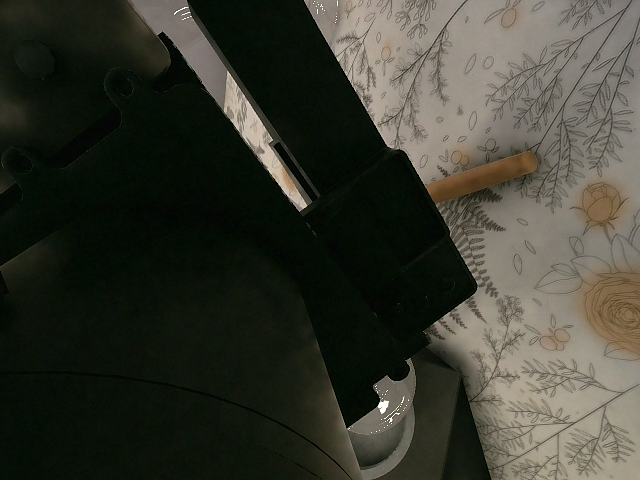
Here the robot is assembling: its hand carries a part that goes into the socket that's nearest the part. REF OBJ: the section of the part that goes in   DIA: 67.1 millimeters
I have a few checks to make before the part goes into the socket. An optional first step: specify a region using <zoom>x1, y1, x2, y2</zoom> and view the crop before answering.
<zoom>280, 230, 530, 480</zoom>
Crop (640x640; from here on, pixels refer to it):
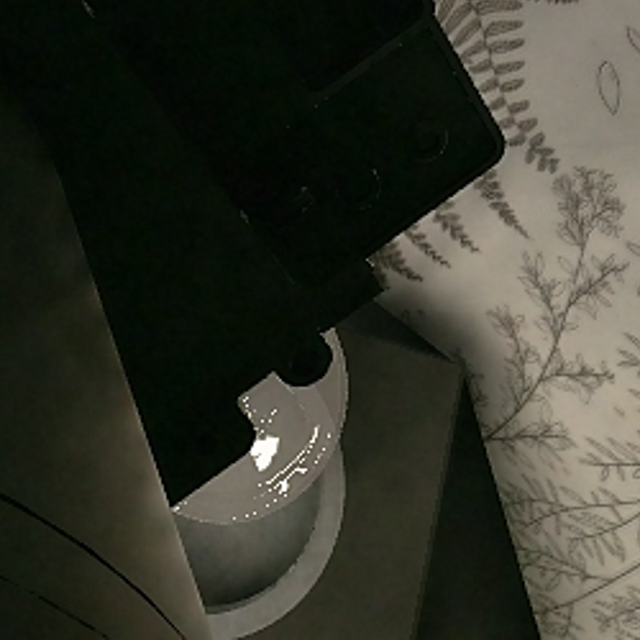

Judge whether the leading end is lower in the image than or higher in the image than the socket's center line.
Higher

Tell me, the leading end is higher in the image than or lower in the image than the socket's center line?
Higher
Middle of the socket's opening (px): [192, 468]
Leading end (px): [223, 385]
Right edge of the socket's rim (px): [320, 468]
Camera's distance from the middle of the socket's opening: 28.9 cm
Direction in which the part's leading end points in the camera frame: [0.43, 0.53, 0.73]

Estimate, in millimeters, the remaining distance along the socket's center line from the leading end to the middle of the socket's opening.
Can't tell exactly when looking along the axis: probably 0 to 16 mm. A look from the side would help.
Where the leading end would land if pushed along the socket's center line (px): [227, 388]
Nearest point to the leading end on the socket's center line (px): [187, 468]
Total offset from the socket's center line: 23 mm
